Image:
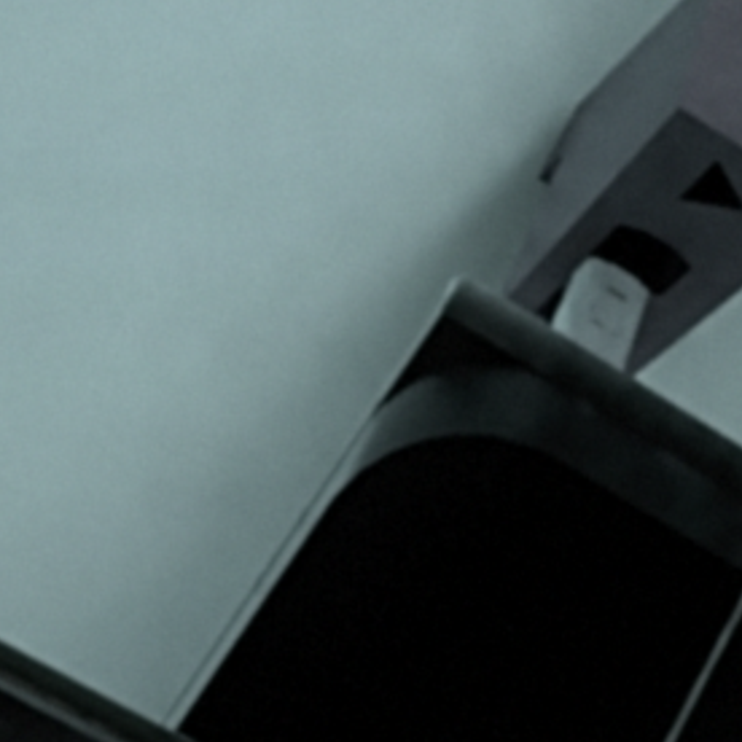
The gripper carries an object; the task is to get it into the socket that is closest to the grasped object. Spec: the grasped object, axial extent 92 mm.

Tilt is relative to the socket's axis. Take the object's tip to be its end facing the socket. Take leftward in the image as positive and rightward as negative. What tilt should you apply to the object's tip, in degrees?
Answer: 3.3°
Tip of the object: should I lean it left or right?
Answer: Left.
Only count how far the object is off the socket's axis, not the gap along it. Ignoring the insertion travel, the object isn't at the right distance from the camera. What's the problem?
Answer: It's too far from the camera.
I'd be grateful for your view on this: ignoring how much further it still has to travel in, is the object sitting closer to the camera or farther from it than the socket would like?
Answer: farther
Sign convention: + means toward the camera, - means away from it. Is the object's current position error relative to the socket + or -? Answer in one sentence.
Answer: The error is -.
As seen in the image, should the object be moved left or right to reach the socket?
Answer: Right
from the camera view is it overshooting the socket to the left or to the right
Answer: to the left
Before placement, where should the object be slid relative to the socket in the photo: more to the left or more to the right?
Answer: It should be slid more to the right.
